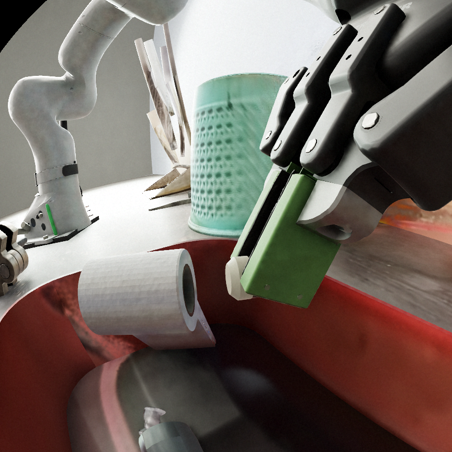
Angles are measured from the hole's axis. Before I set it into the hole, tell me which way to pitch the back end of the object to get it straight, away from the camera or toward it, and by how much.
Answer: Toward the camera by 13°

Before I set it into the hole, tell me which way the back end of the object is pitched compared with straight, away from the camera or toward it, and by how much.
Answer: Away from the camera by 13°

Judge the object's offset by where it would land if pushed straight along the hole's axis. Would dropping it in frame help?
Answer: Yes

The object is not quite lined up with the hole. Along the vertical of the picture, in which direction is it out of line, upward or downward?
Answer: Upward
